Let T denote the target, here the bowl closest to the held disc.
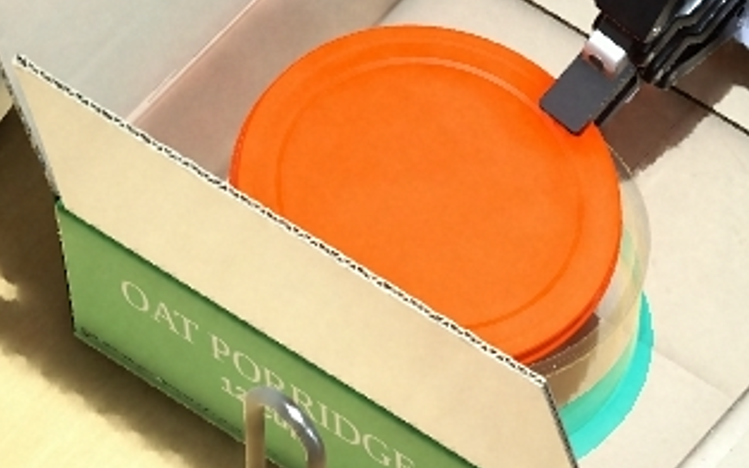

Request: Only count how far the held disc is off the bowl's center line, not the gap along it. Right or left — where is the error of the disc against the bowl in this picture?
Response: Left
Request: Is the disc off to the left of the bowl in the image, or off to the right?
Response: It's off to the left.
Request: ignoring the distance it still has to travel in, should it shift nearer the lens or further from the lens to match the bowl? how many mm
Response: further from the lens, 6 mm
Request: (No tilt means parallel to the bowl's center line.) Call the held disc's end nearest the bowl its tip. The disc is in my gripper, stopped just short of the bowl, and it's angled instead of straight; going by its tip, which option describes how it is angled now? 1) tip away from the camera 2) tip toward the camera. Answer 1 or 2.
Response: 1
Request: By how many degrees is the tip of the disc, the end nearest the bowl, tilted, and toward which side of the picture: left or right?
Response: 10.2° to the left
